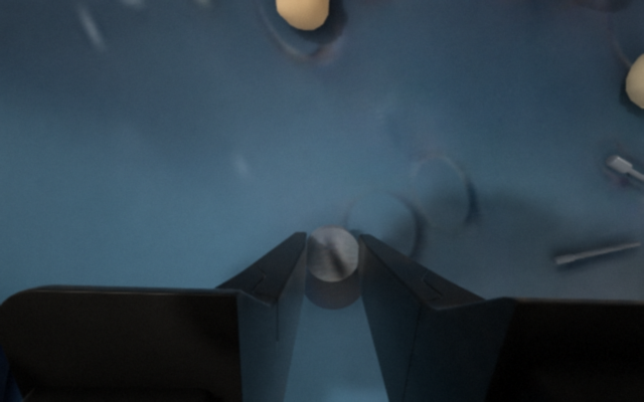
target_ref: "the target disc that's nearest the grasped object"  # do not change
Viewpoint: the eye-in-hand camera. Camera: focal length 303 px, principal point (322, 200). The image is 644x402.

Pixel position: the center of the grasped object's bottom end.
(331, 250)

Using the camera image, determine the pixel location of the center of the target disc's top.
(333, 277)

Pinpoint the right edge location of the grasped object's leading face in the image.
(357, 244)

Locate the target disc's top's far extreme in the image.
(340, 309)

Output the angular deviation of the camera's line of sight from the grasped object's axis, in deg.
17°

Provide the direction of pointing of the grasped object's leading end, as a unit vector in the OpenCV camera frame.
[-0.04, -0.12, 0.99]

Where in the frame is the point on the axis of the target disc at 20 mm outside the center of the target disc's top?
(337, 295)

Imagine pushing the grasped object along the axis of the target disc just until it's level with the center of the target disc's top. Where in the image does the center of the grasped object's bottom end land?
(328, 239)

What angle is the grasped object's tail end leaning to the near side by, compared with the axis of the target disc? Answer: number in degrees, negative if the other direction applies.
-2

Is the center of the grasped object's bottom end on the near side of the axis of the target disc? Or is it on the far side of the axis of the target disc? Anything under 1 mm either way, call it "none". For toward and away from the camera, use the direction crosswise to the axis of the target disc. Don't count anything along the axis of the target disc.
near side

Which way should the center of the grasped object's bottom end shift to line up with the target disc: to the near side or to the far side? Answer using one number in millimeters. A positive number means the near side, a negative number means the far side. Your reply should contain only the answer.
-17

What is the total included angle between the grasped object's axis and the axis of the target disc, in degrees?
2°
